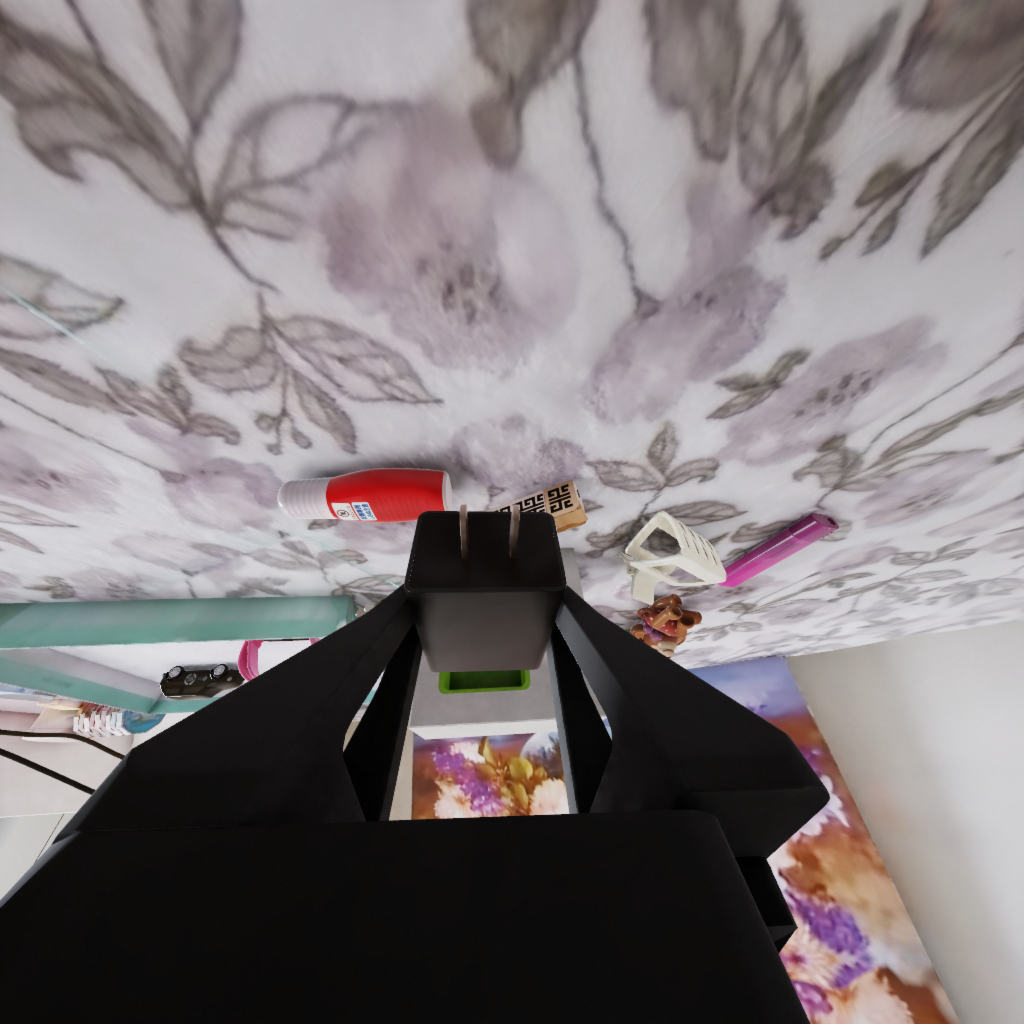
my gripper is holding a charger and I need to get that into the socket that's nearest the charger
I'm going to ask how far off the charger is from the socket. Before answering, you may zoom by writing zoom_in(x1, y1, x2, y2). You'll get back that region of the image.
zoom_in(300, 410, 700, 810)
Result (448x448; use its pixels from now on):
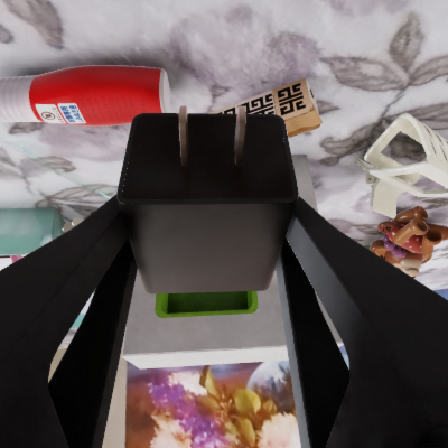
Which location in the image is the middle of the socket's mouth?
[206, 277]
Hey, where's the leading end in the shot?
[208, 249]
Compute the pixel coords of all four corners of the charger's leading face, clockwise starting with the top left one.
[152, 213], [263, 212], [271, 291], [141, 295]
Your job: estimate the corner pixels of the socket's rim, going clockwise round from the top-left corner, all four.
[164, 247], [248, 244], [253, 309], [160, 313]
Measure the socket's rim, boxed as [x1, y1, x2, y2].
[160, 244, 253, 313]
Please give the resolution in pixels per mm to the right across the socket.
2.1
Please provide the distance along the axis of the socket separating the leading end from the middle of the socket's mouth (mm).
59.2
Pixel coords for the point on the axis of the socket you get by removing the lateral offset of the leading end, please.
[204, 227]
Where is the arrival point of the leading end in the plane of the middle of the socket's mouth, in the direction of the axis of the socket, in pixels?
[210, 294]
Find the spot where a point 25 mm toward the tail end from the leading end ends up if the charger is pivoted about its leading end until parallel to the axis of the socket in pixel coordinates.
[206, 219]
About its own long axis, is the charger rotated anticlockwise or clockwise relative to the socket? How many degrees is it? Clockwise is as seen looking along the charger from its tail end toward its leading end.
1° clockwise
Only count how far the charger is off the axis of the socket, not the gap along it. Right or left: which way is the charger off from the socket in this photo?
It's off to the right.
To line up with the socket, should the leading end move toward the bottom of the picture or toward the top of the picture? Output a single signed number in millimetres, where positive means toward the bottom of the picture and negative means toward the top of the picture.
-7.8
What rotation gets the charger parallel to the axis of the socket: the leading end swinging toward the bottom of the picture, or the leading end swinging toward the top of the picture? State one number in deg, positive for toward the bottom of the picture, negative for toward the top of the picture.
-6
